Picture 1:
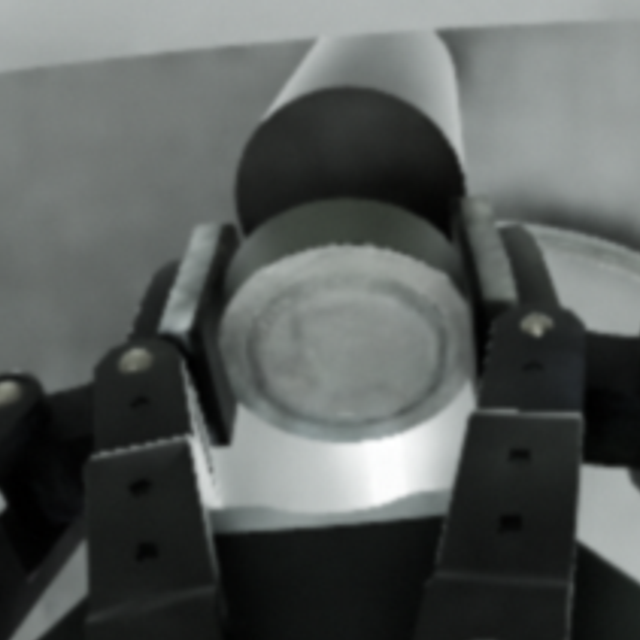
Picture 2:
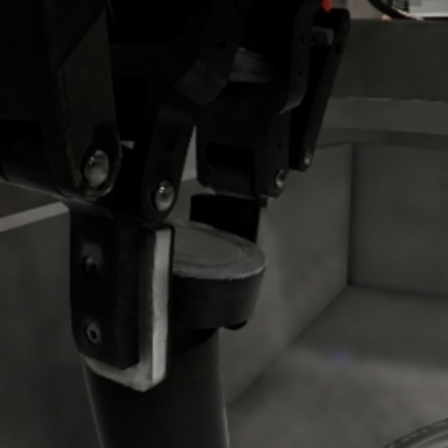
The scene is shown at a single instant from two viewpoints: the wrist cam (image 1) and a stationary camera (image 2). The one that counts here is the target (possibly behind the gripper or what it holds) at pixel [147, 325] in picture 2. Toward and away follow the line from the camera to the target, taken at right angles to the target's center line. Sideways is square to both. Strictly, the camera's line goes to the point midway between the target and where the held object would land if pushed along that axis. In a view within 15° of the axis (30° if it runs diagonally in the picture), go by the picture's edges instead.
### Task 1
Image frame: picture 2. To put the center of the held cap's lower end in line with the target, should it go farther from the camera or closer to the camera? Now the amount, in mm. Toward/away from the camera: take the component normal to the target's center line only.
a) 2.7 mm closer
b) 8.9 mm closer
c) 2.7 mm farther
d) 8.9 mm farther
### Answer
d

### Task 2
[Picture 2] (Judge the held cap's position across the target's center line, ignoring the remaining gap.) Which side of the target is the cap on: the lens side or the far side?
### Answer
the lens side

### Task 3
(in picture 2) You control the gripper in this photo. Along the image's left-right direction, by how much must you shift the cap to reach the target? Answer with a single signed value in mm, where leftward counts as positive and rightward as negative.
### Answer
+9.6 mm

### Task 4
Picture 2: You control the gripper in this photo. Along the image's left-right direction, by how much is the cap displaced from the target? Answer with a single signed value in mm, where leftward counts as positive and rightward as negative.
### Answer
-9.6 mm

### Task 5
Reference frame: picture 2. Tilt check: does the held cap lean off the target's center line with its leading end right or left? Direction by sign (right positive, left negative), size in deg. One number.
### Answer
-12.6

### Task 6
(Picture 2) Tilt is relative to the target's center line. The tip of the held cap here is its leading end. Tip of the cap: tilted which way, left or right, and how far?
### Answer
12.6° to the left

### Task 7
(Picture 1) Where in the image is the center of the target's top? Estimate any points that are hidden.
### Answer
[349, 200]

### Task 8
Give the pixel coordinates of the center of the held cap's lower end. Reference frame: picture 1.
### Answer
[345, 302]

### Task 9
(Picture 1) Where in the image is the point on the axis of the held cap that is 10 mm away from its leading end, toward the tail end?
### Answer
[347, 343]

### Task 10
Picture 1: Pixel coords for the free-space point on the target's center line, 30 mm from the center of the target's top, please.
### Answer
[330, 276]

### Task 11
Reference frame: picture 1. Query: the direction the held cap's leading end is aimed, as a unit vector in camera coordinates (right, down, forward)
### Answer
[-0.08, -0.54, 0.84]

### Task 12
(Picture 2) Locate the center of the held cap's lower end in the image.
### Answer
[179, 290]

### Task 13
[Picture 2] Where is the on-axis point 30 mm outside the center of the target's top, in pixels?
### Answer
[137, 218]

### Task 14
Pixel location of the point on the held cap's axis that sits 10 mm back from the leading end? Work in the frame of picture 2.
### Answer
[185, 253]

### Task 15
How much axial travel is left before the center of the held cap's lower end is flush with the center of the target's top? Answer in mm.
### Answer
12.7 mm

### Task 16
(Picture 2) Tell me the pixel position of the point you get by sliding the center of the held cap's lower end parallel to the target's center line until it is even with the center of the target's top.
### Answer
[183, 335]

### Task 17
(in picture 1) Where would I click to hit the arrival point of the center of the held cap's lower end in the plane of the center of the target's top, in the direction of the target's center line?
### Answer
[352, 269]

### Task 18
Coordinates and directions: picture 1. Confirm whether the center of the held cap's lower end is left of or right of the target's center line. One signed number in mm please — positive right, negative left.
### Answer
3.1

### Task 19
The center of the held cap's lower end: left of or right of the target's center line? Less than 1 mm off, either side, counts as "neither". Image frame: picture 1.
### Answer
Right
